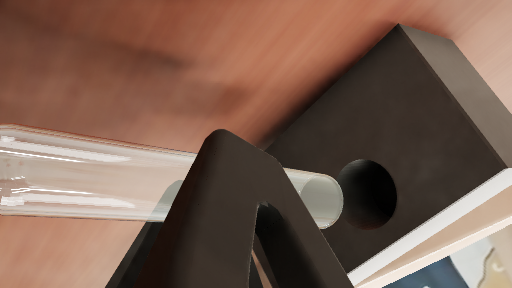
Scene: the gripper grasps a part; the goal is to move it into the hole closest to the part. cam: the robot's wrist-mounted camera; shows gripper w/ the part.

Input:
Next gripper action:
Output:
Swing the part's rear end 9 deg down in the image and 2 deg farther from the camera, pivoting on its leading end. Move the part 1.9 mm closer to the camera. Then slide it straight in.
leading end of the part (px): (320, 201)
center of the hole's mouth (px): (364, 194)
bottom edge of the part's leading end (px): (323, 228)
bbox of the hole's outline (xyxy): [334, 159, 396, 230]
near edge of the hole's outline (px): (396, 188)
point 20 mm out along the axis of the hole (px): (315, 203)
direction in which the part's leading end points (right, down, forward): [0.64, 0.14, 0.75]
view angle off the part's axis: 34 deg
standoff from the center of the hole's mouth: 15.4 mm
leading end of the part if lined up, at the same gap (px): (327, 201)
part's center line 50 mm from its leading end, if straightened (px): (126, 236)
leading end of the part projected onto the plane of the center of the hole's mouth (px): (356, 194)
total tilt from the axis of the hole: 9 deg
